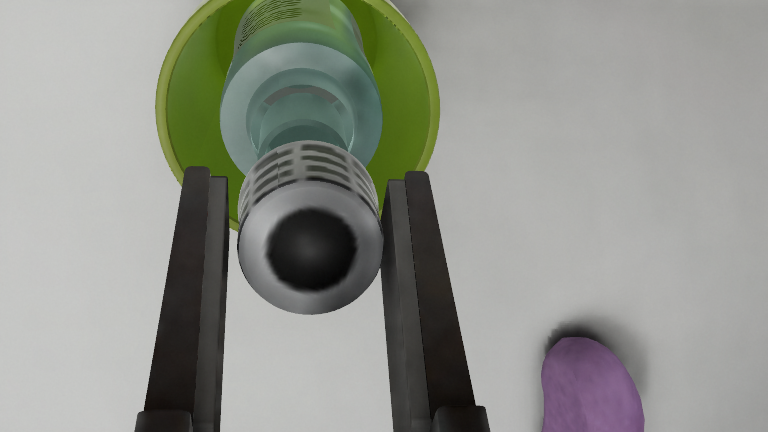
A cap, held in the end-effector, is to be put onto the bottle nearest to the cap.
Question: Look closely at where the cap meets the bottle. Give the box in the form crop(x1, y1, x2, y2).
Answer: crop(200, 50, 430, 280)
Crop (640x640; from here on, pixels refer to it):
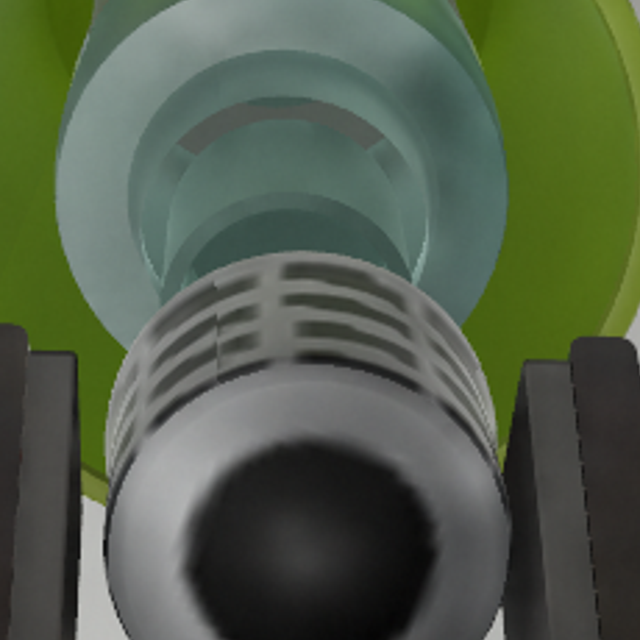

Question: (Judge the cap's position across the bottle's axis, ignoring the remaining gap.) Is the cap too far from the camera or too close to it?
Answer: Too far from the camera, by 2.0 mm.

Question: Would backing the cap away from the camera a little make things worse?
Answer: Yes

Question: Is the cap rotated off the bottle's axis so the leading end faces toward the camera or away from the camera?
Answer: Away
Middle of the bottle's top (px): (288, 315)
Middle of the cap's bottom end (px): (302, 439)
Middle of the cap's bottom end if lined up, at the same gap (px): (294, 414)
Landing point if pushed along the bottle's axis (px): (295, 338)
